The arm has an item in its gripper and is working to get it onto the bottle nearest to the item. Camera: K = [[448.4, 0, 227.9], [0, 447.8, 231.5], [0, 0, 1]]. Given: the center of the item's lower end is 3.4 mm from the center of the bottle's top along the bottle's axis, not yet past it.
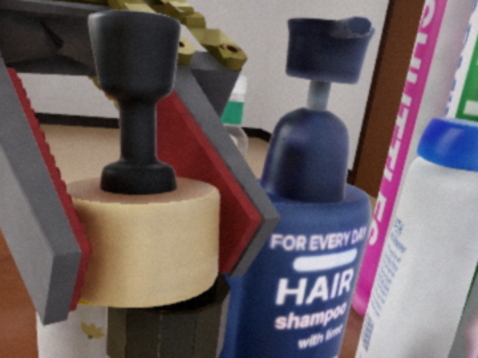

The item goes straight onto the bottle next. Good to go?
Not yet. Tilt the item's tail end 4° right and 5° toward the camera, pivoting on its bottom. Move the item 7 mm right and 4 mm away from the camera. Then push it straight on.
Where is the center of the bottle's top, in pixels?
(169, 282)
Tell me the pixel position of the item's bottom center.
(141, 276)
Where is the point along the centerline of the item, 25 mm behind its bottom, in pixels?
(139, 174)
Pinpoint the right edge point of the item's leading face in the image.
(217, 274)
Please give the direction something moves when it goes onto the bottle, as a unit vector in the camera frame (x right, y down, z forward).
[-0.11, 0.93, 0.36]
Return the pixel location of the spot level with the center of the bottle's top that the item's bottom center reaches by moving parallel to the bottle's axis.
(140, 288)
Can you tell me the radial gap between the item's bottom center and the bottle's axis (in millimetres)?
8
